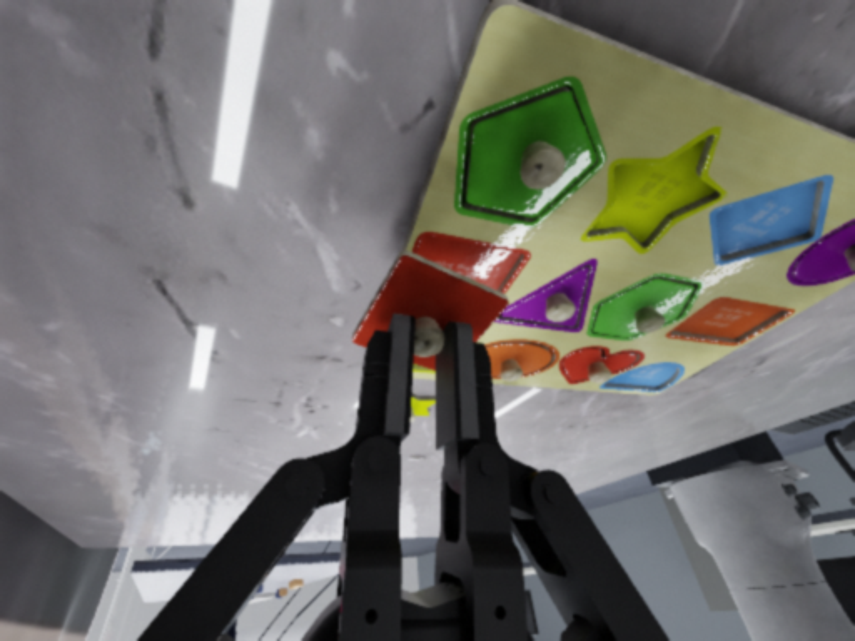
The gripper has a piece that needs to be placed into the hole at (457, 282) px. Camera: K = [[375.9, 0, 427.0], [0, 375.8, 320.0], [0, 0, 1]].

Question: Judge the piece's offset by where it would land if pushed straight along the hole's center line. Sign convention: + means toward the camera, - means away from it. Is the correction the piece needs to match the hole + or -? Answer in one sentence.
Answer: The correction is -.

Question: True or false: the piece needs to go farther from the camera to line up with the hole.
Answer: True

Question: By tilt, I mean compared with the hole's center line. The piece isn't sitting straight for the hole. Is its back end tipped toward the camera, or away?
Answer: Toward

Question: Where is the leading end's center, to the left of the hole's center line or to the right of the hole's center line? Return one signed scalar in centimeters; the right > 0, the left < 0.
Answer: -1.3

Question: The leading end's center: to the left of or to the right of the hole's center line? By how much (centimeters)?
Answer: 1.3 cm left

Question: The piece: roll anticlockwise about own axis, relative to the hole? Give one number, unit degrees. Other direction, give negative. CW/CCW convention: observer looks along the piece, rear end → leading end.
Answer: -13

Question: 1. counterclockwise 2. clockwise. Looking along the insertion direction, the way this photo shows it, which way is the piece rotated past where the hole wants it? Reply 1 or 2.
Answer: 2

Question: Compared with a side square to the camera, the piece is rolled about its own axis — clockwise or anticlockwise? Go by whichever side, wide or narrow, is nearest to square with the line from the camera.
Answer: clockwise

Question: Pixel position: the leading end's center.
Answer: (427, 316)

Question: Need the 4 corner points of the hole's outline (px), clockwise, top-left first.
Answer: (423, 234), (527, 254), (482, 319), (395, 307)

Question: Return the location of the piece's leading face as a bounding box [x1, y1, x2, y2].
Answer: [350, 247, 509, 368]

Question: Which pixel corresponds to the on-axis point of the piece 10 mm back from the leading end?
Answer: (429, 335)

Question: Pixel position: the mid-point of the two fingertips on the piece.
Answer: (426, 349)

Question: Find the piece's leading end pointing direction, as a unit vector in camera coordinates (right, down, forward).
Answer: [-0.06, -0.65, 0.76]

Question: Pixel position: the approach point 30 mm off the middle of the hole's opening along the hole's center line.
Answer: (467, 340)

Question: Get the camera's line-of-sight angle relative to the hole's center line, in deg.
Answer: 49

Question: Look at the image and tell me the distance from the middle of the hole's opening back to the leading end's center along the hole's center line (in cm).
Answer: 2.8

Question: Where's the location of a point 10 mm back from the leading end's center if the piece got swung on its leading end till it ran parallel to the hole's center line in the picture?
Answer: (430, 340)

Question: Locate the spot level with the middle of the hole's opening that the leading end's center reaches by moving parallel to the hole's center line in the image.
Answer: (421, 261)

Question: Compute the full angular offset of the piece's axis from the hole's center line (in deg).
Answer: 13
